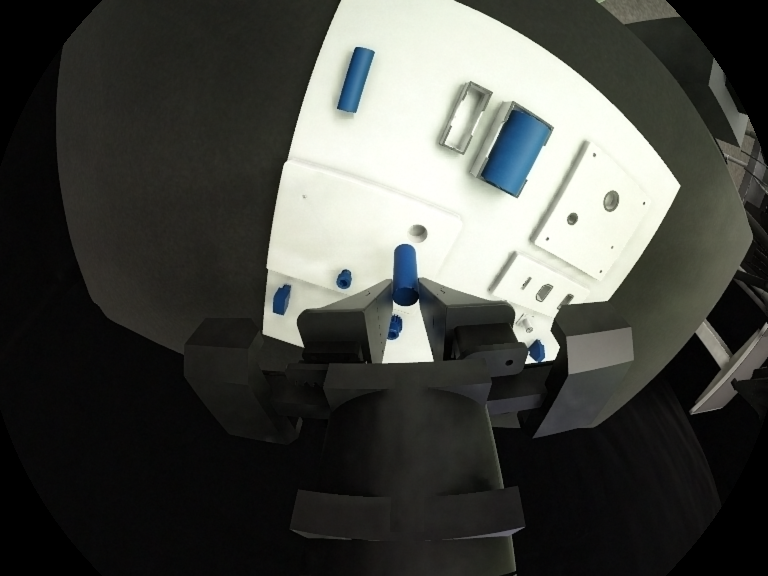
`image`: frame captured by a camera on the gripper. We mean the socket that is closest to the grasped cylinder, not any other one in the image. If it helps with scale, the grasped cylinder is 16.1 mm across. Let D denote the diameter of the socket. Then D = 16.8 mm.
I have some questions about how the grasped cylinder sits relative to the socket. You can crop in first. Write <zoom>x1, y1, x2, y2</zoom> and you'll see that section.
<zoom>370, 180, 490, 300</zoom>
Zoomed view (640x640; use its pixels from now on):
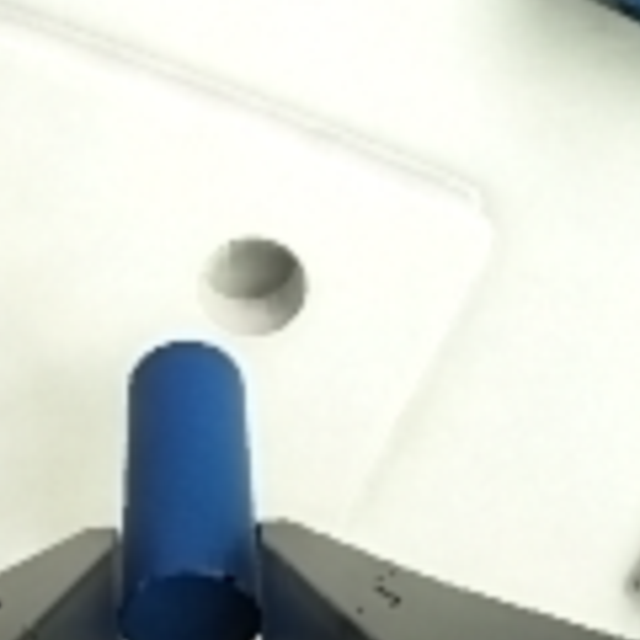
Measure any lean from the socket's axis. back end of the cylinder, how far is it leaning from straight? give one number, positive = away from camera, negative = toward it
+4°
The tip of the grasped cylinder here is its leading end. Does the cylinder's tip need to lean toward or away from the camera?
It needs to lean away from the camera.
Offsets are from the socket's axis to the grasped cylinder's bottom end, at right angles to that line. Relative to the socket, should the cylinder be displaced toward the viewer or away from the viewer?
Toward the viewer
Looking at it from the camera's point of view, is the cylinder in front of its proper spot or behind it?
behind
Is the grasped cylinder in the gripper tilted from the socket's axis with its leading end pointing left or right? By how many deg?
1° right
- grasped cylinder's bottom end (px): [186, 387]
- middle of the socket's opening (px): [251, 288]
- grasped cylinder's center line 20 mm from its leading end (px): [188, 472]
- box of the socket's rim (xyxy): [196, 238, 306, 337]
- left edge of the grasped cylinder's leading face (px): [128, 392]
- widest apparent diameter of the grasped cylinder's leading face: 117 px
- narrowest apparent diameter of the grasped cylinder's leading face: 98 px
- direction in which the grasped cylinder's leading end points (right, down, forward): [0.05, -0.64, 0.77]
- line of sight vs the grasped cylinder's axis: 32°
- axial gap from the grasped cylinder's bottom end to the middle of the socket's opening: 26 mm
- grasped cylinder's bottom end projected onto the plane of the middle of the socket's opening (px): [183, 306]
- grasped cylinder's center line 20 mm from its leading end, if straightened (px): [189, 463]
